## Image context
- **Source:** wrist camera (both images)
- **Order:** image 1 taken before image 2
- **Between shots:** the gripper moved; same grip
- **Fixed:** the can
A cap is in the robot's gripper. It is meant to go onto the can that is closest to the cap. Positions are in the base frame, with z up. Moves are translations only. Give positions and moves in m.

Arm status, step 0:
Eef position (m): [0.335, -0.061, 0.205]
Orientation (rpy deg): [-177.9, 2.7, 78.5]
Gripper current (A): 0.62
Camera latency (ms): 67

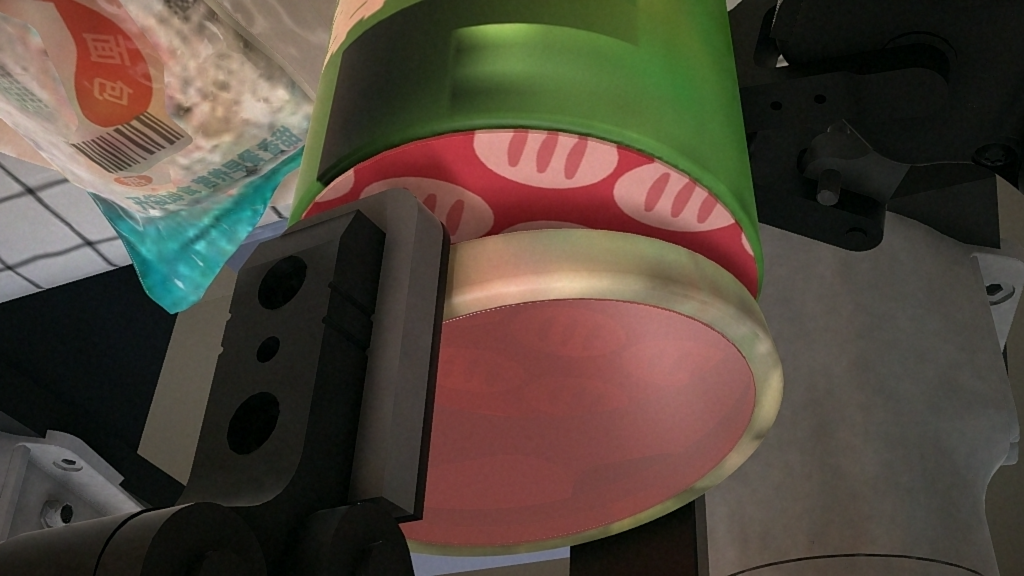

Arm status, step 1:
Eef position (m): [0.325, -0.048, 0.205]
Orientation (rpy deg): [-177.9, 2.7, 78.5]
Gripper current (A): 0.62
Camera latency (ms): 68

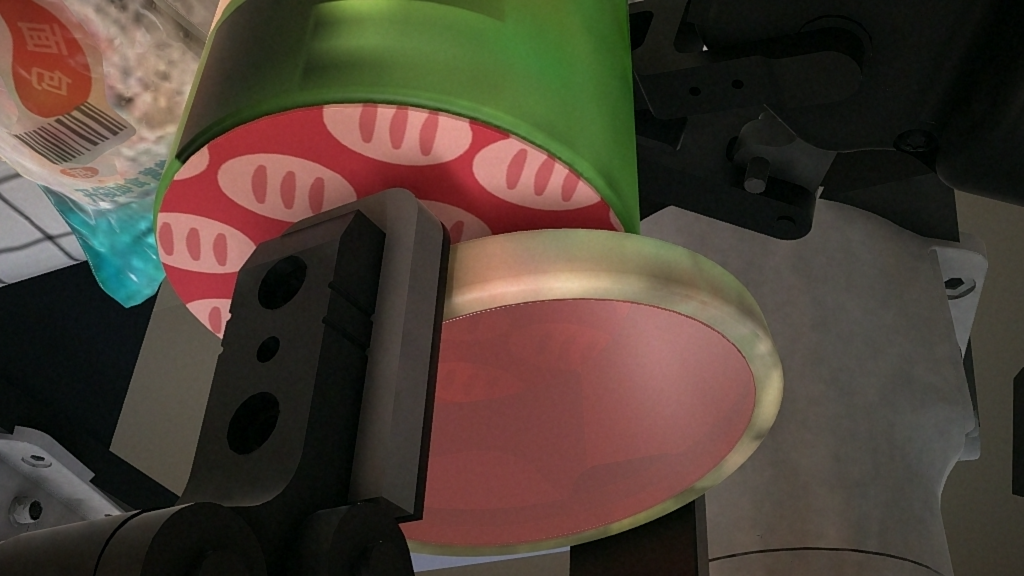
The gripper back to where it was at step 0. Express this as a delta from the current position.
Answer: [0.010, -0.013, 0.000]

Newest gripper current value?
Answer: 0.62 A
